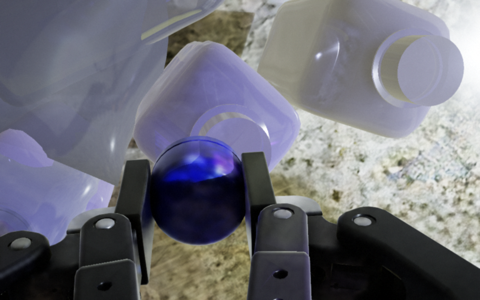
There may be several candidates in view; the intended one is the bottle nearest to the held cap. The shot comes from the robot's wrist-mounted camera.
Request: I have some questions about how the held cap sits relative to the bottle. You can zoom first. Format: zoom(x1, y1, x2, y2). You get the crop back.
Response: zoom(50, 10, 340, 300)
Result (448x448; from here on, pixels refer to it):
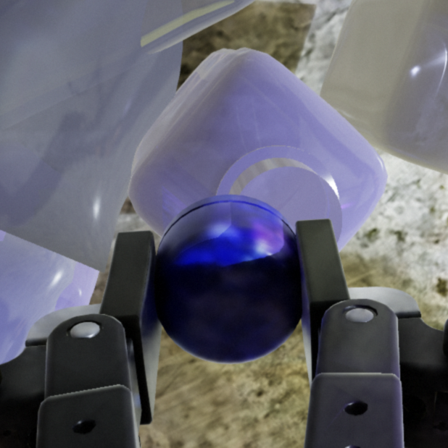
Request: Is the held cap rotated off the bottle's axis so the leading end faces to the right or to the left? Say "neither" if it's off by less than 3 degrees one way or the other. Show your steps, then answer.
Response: Leading end at (229, 260)
10 mm back along its center line: (230, 282)
If it were straight, that would be at (233, 272)
The difference has a component of 3.3 px to the left
At about 4.95 px/mm, that's 3.3 / 4.95 = 0.7 mm
Its back end leans asin(0.7 / 10) = 4° that way, so its leading end points to the right
Answer: right
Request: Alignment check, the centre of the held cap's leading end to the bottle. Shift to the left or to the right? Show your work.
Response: Leading end at (229, 260), bottle at (287, 222)
Gap along the axis ≈ 16.2 mm
Pushed straight on, it lands at (224, 244)
Its miss has a component of 63.1 px to the left
Scale that way ≈ 4.32 px/mm
Offset = 63.1 / 4.32 = 14.6 mm
Answer: right
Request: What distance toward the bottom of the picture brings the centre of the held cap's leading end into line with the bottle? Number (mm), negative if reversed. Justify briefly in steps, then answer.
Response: Leading end at (229, 260), bottle at (287, 222)
Gap along the axis ≈ 16.2 mm
Pushed straight on, it lands at (224, 244)
Its miss has a component of 20.1 px toward the bottom of the picture
Scale that way ≈ 4.23 px/mm
Offset = 20.1 / 4.23 = 4.8 mm
Answer: -4.8
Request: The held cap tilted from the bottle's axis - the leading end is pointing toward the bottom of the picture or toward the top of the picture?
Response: up
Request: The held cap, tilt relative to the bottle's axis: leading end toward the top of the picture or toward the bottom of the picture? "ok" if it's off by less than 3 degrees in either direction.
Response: up
